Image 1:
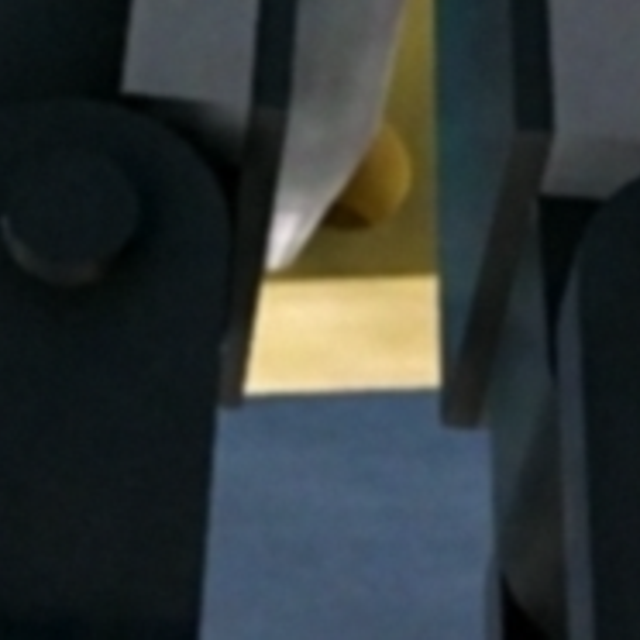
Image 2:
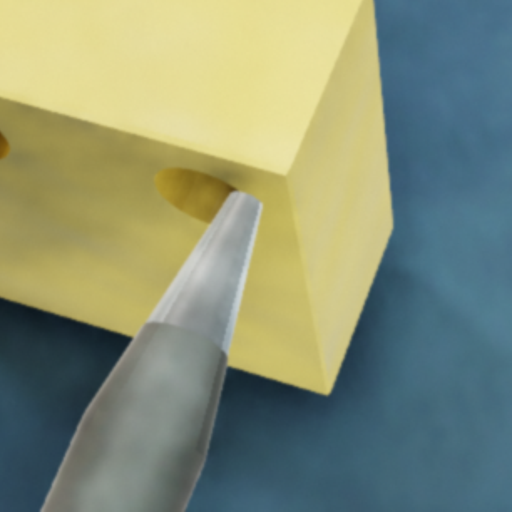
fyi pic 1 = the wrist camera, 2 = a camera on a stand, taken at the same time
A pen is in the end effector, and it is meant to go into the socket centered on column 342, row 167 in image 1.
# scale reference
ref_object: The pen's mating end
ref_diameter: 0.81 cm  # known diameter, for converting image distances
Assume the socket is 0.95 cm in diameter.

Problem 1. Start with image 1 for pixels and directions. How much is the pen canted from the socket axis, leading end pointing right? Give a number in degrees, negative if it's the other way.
0

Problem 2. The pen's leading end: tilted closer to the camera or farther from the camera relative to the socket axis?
Closer

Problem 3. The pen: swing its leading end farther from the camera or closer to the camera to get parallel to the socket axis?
Farther

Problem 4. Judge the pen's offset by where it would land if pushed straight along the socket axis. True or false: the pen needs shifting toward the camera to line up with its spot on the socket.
False

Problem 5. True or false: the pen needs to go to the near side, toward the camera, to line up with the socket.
False
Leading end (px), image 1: [273, 250]
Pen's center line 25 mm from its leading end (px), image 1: [308, 74]
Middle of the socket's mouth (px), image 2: [205, 198]
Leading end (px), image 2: [246, 200]
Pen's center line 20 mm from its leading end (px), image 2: [149, 428]
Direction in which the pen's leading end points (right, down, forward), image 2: [0.30, -0.80, 0.51]
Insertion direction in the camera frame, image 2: [0.30, -0.79, 0.54]
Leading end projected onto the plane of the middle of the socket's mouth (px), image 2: [257, 174]
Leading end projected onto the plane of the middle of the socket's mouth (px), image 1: [270, 264]

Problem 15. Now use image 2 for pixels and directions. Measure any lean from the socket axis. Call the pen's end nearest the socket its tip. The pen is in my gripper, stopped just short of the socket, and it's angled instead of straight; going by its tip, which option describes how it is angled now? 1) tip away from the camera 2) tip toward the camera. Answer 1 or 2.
2

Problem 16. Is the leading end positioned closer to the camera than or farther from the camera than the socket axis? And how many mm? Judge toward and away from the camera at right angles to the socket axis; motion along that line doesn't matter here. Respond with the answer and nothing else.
Closer, 8 mm

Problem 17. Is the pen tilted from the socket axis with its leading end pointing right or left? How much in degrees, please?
Left, 1 degree
